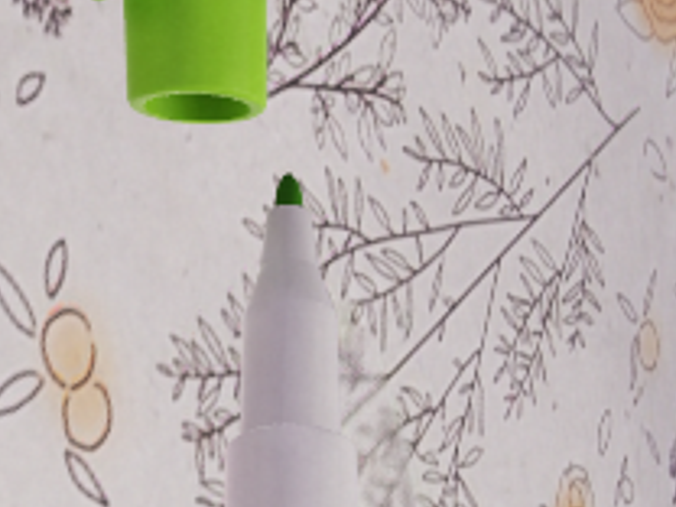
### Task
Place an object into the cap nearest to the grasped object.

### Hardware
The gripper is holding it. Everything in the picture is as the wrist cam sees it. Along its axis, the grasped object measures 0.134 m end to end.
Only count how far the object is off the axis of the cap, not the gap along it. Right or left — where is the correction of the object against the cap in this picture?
Left

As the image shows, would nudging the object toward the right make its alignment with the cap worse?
Yes

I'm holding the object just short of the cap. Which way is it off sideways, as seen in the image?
Right.

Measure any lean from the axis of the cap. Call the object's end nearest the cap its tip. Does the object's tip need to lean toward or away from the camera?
It needs to lean toward the camera.

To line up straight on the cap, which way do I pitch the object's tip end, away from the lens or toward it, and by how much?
Toward the lens, 19°

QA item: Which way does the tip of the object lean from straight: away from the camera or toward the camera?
The tip leans 19° away from the camera.
